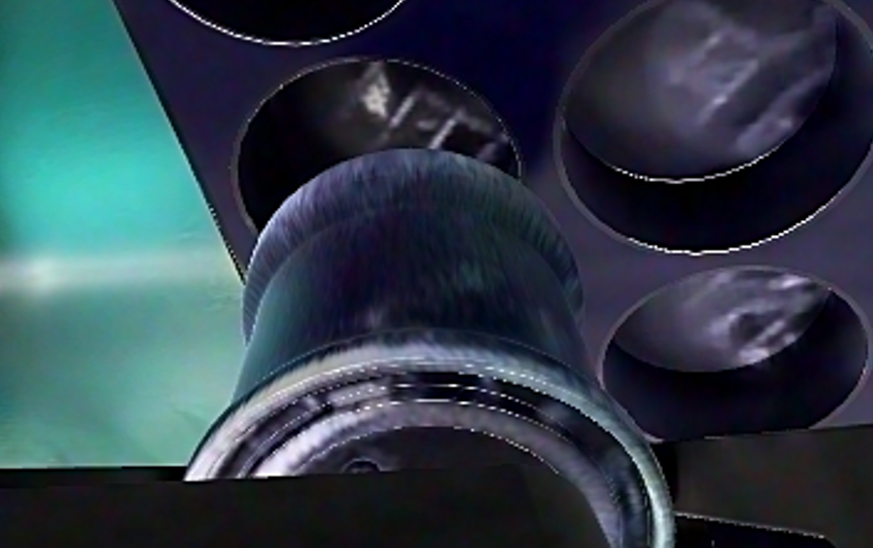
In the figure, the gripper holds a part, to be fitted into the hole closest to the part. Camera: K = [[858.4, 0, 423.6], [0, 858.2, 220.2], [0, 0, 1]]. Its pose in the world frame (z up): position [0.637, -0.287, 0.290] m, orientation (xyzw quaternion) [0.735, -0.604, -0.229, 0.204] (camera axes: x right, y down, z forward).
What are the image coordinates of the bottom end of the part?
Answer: (412, 297)
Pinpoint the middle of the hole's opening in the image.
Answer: (378, 189)
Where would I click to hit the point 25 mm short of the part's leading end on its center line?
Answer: (415, 366)
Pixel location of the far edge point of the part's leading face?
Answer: (387, 423)
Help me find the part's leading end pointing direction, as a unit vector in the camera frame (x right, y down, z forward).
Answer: [-0.03, -0.45, 0.89]
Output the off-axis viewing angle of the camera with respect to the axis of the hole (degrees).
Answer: 34
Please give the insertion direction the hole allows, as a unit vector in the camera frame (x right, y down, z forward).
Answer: [0.09, -0.58, 0.81]
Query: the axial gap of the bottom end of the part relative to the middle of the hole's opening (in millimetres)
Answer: 41.9
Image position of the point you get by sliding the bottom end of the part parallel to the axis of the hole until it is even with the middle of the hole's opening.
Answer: (429, 191)
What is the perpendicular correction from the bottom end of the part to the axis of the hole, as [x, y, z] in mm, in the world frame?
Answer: [-2.4, 13.0, 0.0]
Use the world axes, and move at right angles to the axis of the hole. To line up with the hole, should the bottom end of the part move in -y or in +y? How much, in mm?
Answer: 13.0 mm +y
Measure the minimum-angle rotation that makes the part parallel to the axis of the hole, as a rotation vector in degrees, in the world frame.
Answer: [-6, -10, 0]
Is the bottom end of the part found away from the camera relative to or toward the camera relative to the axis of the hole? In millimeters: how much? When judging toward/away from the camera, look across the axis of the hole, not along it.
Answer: 2.6 mm toward
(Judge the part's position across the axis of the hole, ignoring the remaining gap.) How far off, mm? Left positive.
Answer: -13.0 mm
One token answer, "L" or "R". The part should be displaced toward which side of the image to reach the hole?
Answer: L
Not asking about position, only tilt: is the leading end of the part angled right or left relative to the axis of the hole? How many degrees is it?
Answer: 5° left
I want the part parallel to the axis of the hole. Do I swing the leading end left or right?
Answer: right
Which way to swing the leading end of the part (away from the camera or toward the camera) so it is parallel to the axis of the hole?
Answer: toward
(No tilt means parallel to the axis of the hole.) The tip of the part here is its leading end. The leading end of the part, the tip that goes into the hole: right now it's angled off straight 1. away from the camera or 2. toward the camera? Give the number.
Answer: 1
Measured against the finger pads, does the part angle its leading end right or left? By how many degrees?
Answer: 0°
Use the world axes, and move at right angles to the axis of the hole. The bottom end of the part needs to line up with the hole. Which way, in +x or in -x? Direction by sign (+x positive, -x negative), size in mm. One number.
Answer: -2.4
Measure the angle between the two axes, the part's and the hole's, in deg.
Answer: 11
